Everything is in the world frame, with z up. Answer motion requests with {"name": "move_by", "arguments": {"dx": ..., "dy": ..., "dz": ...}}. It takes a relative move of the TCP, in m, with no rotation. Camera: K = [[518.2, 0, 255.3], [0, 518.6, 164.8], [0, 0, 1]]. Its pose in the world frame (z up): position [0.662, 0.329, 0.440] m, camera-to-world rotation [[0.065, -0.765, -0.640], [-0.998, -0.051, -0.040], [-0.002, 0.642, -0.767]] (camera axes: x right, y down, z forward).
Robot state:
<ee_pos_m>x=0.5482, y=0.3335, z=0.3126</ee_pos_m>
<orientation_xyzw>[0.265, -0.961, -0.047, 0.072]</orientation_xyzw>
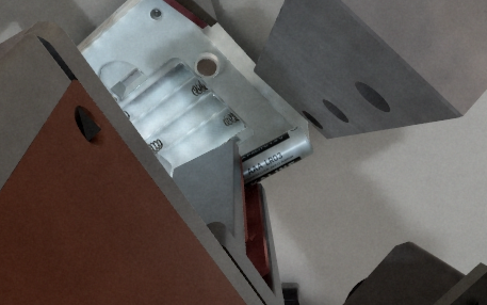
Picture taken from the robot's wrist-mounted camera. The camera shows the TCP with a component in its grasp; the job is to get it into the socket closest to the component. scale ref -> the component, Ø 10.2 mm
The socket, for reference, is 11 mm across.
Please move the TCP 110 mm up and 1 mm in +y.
{"name": "move_by", "arguments": {"dx": 0.0000, "dy": 0.0010, "dz": 0.1100}}
